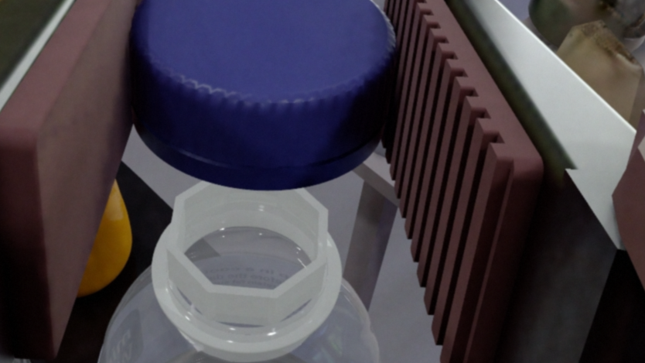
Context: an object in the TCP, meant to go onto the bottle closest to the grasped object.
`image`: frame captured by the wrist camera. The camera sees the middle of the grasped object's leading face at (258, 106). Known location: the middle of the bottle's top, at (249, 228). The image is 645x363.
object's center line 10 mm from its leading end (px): (263, 35)
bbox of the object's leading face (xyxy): [130, 39, 385, 190]
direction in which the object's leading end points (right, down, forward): [-0.06, 0.72, 0.69]
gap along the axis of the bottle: 29.7 mm
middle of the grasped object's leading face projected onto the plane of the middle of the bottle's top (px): (250, 246)

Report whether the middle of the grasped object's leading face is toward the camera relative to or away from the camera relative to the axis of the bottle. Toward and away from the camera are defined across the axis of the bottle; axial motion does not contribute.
toward

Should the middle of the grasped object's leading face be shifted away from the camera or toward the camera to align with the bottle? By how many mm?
away, 3.3 mm

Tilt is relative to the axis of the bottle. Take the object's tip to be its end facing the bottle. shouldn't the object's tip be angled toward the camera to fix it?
no
